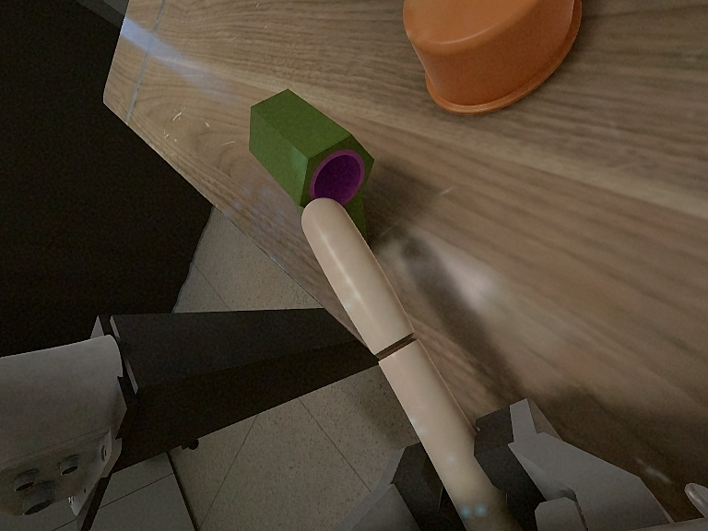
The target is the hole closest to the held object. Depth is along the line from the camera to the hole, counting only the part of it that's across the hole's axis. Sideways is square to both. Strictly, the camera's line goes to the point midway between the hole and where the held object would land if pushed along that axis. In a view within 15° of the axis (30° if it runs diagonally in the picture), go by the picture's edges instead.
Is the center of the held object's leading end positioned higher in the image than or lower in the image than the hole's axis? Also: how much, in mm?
lower, 11.7 mm

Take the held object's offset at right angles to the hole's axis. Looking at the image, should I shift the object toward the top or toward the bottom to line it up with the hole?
Shift it toward the top of the image.

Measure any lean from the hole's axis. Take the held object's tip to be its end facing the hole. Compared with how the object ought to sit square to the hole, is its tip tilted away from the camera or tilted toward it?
Toward it

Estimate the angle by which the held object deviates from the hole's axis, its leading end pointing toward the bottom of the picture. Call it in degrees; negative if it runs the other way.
-12

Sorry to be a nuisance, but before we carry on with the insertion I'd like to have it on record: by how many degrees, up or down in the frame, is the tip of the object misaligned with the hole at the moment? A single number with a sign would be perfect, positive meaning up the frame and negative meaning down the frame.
+12°

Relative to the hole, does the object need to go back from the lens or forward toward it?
Back from the lens, 3.2 mm.
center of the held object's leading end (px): (315, 204)
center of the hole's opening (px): (338, 182)
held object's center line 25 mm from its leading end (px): (347, 261)
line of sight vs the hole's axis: 47°
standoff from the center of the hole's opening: 1.9 mm
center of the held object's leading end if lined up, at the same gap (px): (341, 184)
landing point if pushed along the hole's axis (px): (312, 201)
